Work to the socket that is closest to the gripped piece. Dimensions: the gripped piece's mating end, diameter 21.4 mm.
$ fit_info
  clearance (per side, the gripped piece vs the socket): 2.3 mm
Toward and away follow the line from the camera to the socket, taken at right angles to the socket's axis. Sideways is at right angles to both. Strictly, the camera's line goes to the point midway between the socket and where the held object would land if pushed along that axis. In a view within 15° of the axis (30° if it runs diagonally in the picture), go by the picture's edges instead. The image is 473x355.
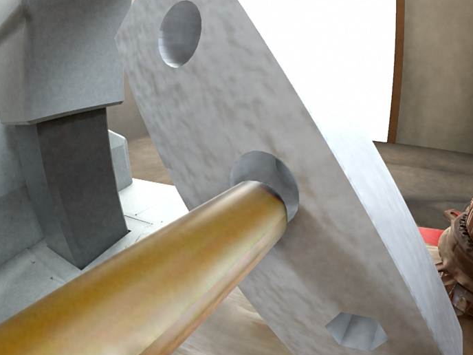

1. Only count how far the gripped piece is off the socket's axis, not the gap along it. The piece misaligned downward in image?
Yes
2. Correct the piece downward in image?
No
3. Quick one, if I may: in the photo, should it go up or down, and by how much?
Up, 4.8 mm
